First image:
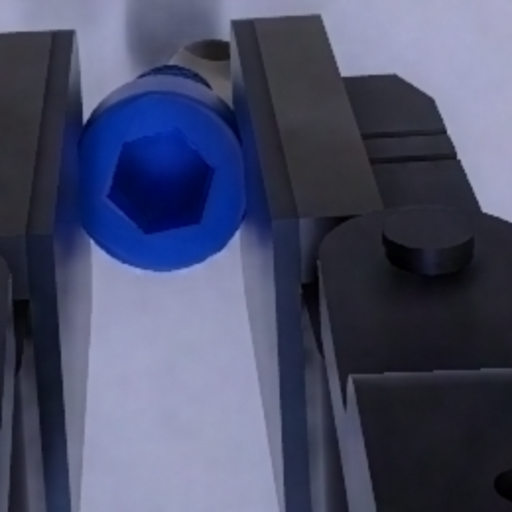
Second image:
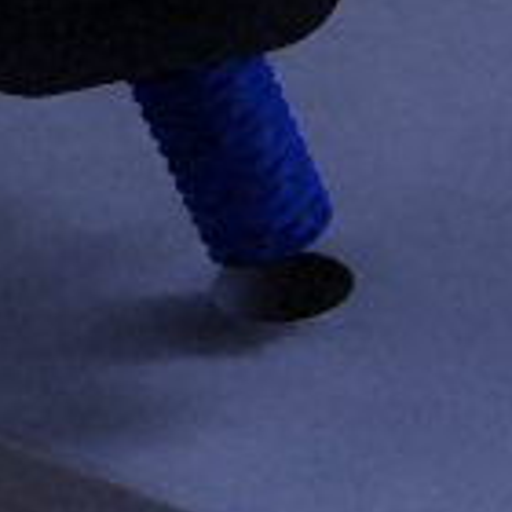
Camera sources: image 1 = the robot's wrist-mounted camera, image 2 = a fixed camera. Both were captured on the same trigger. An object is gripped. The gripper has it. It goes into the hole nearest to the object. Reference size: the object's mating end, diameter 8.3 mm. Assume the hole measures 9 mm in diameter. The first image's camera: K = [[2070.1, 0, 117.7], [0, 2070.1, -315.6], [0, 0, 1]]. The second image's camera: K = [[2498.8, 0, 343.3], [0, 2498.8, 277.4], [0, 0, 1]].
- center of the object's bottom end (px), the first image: (170, 113)
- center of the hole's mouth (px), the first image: (214, 88)
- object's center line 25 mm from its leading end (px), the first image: (160, 174)
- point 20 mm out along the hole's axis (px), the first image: (209, 208)
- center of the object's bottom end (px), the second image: (272, 234)
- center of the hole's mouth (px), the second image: (281, 284)
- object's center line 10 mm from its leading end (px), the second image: (209, 99)
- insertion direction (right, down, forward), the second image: [0.05, 0.87, 0.50]
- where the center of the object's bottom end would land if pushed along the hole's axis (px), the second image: (278, 313)
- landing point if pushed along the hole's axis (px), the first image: (172, 82)
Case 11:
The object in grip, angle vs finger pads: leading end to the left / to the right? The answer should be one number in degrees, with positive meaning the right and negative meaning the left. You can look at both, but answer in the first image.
3
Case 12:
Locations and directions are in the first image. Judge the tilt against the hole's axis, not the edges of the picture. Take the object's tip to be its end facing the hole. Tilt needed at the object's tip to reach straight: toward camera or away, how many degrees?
Toward, 18°
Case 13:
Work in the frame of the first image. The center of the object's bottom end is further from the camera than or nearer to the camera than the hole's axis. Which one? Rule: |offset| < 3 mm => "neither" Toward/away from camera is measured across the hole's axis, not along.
neither
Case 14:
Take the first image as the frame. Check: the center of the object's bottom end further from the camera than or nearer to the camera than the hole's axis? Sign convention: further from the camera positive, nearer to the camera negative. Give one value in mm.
0
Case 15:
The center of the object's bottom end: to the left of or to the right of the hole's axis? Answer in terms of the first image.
left
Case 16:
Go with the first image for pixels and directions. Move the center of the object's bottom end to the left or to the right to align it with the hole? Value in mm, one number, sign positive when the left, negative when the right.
-4
